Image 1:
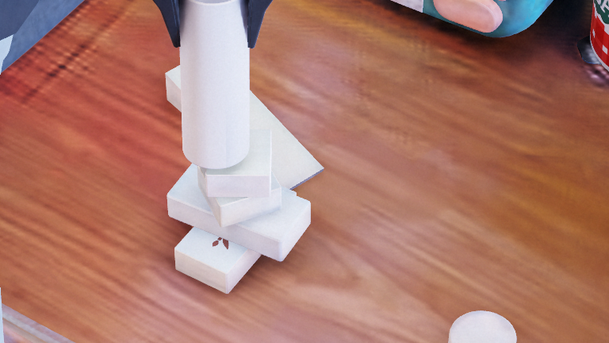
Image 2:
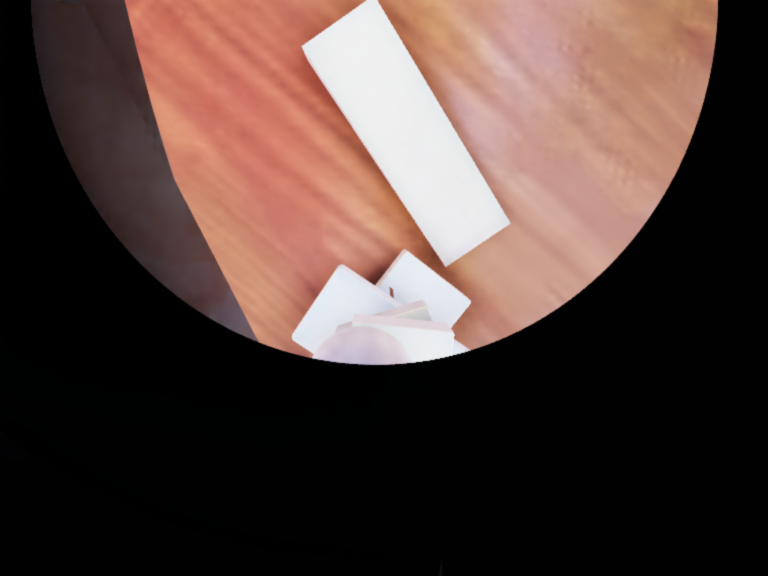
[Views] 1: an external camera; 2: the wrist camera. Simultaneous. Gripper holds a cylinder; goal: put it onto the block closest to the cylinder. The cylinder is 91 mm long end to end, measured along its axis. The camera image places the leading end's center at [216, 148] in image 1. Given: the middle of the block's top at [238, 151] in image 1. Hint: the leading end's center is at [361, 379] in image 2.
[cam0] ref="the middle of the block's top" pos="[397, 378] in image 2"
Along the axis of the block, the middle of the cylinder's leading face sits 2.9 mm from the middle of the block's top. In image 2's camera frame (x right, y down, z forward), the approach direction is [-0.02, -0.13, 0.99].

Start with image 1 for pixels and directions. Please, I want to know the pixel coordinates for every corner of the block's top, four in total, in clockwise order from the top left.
[207, 128], [271, 128], [270, 175], [205, 175]

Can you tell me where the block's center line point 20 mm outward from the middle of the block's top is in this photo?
[237, 120]

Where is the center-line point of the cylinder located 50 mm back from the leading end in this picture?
[212, 60]

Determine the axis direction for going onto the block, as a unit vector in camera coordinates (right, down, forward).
[0.00, 0.70, 0.72]

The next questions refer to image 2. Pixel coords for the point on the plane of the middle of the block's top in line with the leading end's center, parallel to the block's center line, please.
[361, 377]

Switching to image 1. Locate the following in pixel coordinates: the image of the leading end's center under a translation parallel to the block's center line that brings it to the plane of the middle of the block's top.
[216, 152]

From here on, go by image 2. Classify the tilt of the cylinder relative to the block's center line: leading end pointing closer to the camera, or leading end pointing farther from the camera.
farther

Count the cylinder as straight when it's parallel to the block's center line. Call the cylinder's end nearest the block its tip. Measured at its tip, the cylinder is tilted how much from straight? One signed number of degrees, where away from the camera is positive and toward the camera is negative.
+5°

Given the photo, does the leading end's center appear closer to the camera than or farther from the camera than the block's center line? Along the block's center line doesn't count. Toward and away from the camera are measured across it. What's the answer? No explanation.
closer

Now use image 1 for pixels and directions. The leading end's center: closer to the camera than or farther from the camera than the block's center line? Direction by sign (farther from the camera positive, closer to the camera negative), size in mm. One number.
0
